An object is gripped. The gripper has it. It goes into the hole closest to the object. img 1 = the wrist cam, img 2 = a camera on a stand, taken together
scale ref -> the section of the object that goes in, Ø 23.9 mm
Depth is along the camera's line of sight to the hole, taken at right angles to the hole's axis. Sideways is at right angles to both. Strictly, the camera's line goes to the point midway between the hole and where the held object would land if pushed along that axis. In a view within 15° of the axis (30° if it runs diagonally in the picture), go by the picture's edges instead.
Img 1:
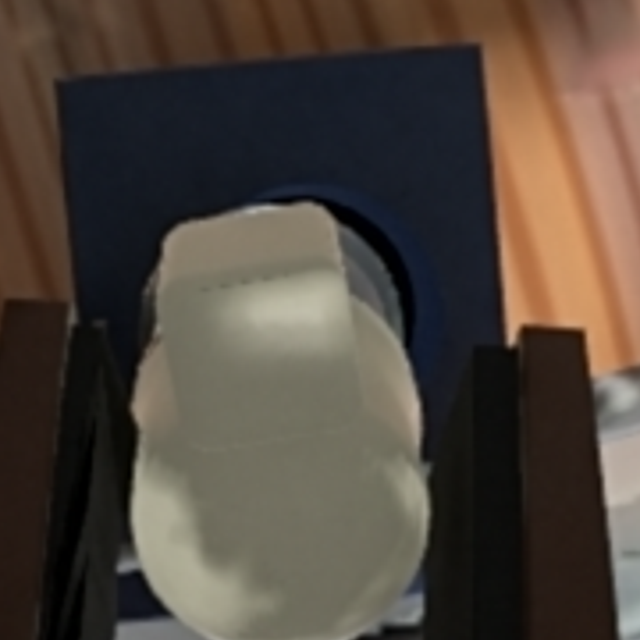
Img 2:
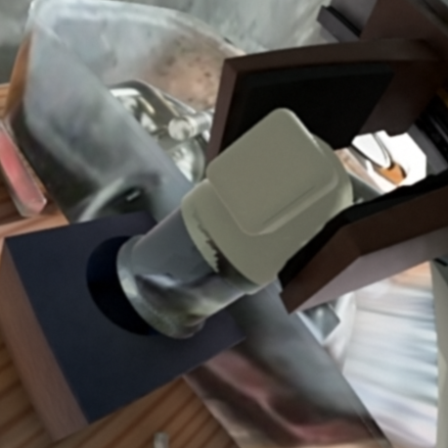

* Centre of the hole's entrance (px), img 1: [311, 317]
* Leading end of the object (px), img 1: [270, 331]
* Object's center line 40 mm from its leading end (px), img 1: [282, 545]
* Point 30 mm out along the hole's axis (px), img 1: [332, 330]
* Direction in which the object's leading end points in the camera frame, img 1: [0.01, -0.45, 0.89]
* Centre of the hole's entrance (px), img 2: [140, 282]
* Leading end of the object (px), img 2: [161, 287]
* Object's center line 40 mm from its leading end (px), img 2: [320, 169]
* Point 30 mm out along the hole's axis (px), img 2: [214, 196]
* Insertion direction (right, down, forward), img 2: [-0.49, 0.51, 0.71]
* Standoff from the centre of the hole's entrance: 4.9 mm
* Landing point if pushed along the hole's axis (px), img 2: [151, 297]
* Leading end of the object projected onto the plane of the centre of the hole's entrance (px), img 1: [269, 328]

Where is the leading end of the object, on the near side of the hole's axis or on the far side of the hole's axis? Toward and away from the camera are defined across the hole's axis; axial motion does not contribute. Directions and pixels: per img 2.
Near side

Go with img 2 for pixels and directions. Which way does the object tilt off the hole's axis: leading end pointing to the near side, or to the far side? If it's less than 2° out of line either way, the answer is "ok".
Near side

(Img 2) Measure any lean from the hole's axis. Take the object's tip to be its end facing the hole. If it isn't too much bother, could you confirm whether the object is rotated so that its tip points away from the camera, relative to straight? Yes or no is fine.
No

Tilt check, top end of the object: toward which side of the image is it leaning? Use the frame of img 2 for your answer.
Right

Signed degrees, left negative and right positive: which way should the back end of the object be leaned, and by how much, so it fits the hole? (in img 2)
-9°
